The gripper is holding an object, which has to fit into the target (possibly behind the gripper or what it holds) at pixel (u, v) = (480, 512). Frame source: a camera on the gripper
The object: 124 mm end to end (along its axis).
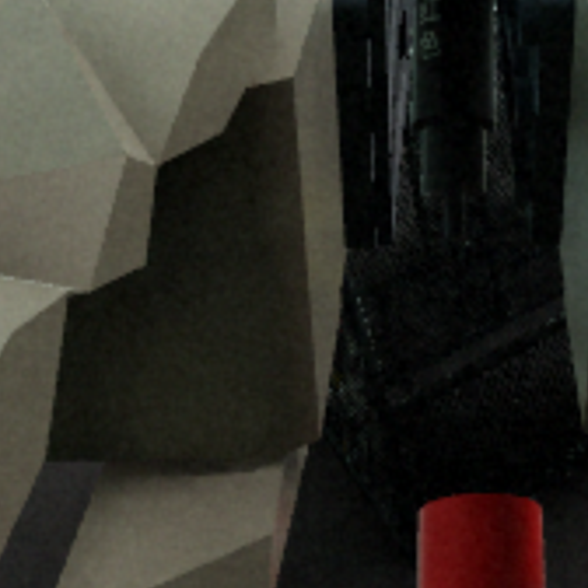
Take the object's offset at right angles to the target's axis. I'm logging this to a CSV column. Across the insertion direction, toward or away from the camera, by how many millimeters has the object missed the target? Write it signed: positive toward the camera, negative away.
-1.9

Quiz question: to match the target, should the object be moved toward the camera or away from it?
Toward it

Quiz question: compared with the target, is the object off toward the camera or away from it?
Away from it

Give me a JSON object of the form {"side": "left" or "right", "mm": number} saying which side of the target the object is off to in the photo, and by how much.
{"side": "left", "mm": 2.2}

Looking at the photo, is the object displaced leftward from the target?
Yes

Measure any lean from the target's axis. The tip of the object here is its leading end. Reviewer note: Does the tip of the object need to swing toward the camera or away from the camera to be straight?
The tip needs to swing 21.9° toward the camera.

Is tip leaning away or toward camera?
away
